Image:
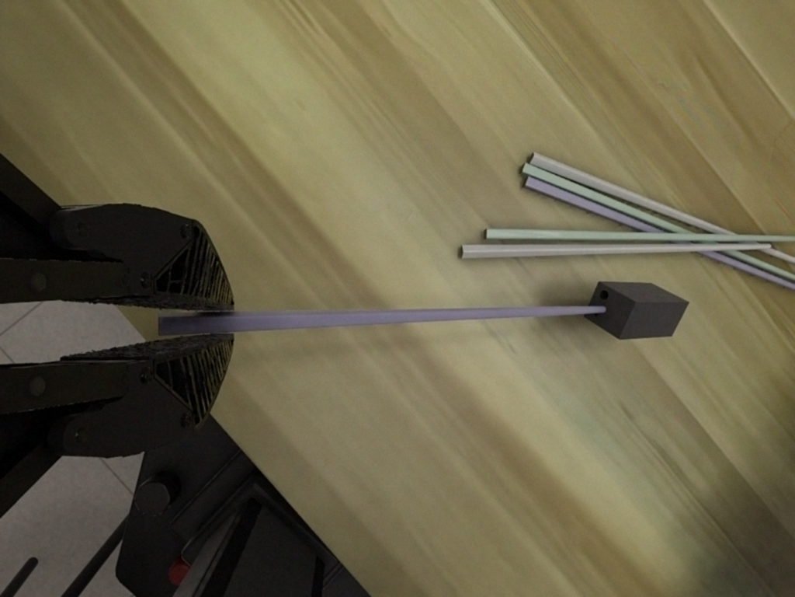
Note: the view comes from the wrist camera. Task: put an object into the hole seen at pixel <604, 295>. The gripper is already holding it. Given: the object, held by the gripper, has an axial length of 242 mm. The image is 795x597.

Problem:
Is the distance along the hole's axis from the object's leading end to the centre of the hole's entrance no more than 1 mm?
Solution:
Yes
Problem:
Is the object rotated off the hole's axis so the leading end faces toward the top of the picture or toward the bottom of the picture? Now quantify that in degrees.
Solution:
1° up
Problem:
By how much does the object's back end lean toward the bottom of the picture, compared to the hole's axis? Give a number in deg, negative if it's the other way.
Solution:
+1
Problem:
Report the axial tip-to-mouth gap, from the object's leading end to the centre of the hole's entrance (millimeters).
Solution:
0
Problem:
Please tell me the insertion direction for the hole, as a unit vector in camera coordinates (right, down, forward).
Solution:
[0.87, 0.00, 0.49]
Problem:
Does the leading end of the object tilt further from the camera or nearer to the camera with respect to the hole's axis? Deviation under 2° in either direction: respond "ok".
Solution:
Nearer
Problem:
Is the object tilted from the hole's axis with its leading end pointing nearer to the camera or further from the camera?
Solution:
Nearer
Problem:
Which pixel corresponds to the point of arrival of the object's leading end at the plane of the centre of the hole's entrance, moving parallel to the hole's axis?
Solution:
(604, 309)
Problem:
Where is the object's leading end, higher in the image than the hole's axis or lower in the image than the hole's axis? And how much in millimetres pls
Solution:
9 mm lower
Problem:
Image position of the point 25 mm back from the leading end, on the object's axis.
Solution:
(573, 310)
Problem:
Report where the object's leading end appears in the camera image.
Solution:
(603, 309)
